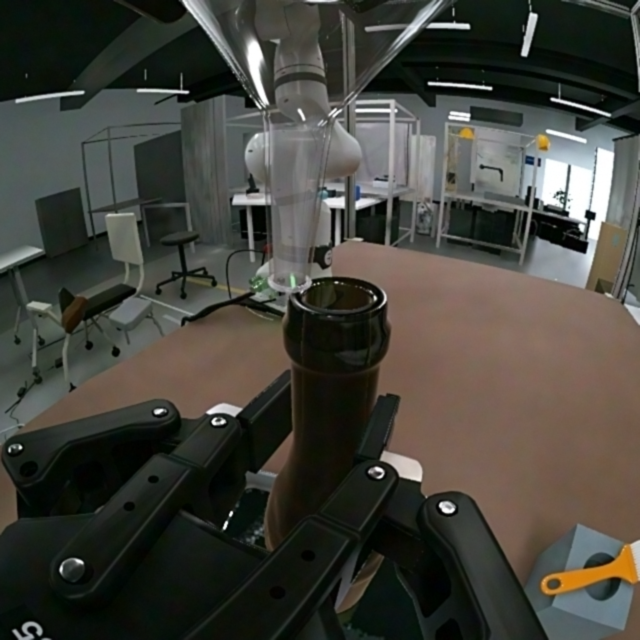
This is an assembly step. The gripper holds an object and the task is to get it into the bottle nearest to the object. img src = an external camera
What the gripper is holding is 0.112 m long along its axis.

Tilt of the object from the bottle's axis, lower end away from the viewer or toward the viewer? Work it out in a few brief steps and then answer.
If it were straight, the object would be seen about 68° from end-on
It's seen about 65° from end-on
Its tail end leans 68 - 65 = 3° toward the viewer, so its lower end points away from the viewer
So: away
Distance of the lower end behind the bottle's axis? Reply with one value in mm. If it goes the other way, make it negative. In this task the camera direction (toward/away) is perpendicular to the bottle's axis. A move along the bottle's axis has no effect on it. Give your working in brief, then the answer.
Lower end at (289, 284), bottle at (337, 294)
Gap along the axis ≈ 3.6 mm
Pushed straight in, it lands at (290, 295)
Its miss has a component of 0.9 px toward the viewer
Scale that way ≈ 1.43 px/mm
Offset = 0.9 / 1.43 = 0.6 mm
So: -0.6
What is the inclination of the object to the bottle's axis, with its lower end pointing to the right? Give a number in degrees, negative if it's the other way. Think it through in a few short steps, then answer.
Lower end at (289, 284)
50 mm back along its center line: (299, 97)
If it were straight, that would be at (284, 99)
The difference has a component of 16.3 px to the right
At about 4.15 px/mm, that's 16.3 / 4.15 = 3.9 mm
Its tail end leans asin(3.9 / 50) = 4° that way, so its lower end points to the left
So: -4
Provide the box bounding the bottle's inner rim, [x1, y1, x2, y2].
[302, 281, 372, 309]
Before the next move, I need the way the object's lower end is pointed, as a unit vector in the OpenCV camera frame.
[-0.08, 0.85, 0.52]
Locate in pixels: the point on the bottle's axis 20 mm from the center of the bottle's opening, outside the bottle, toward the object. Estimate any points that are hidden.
(339, 225)
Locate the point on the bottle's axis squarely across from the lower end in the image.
(338, 282)
